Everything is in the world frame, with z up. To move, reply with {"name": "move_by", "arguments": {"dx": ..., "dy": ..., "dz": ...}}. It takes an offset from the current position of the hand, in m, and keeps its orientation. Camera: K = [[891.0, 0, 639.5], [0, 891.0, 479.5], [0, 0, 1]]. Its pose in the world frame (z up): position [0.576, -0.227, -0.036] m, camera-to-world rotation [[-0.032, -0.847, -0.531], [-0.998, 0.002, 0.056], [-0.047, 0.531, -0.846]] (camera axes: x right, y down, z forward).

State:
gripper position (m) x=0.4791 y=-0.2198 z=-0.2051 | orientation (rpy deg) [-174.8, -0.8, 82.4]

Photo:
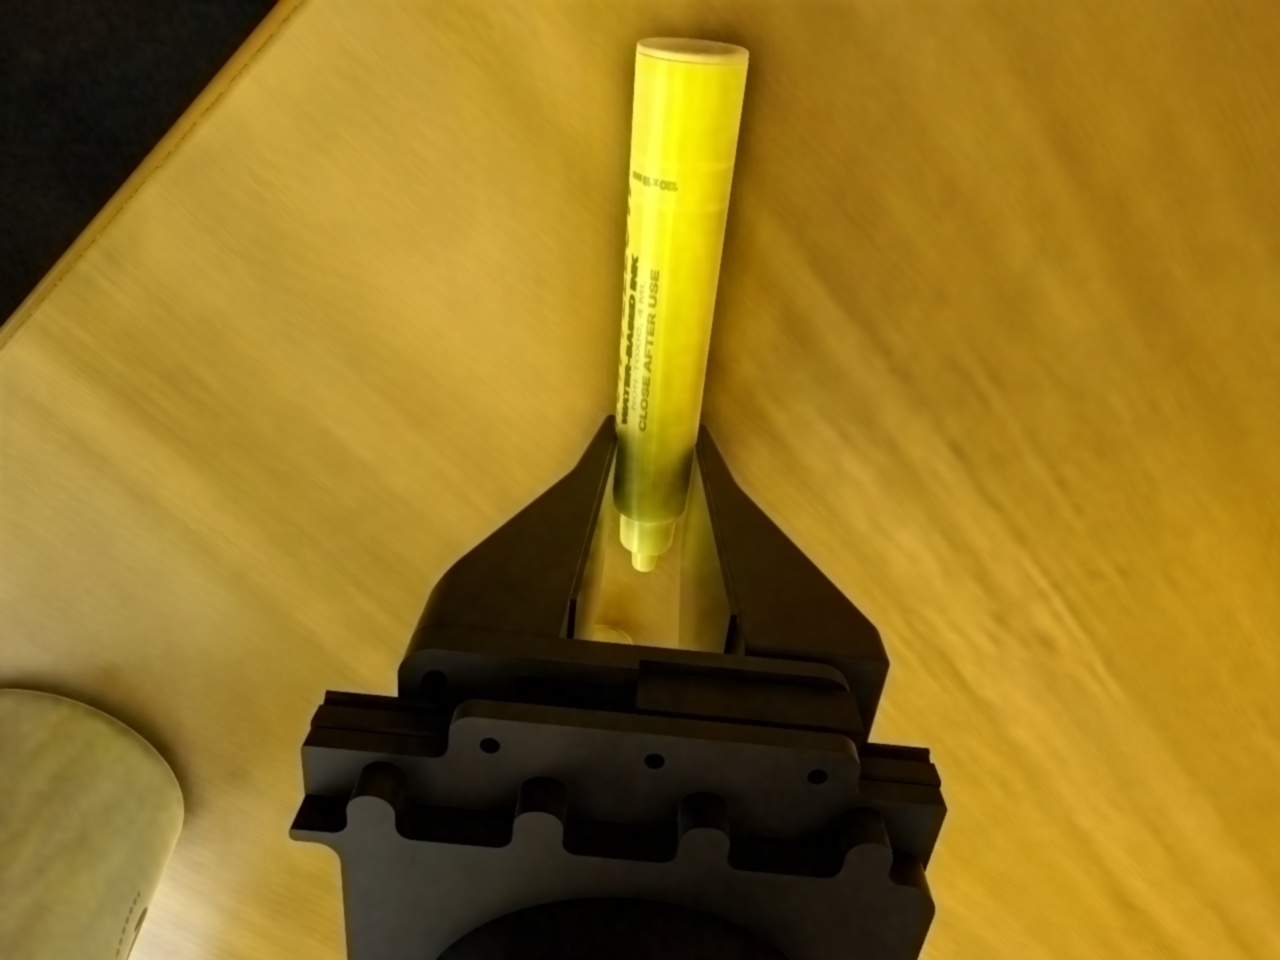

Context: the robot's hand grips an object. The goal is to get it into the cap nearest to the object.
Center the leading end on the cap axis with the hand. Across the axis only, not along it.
{"name": "move_by", "arguments": {"dx": 0.0009, "dy": 0.0078, "dz": -0.0020}}
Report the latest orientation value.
[-174.8, -0.8, 82.4]
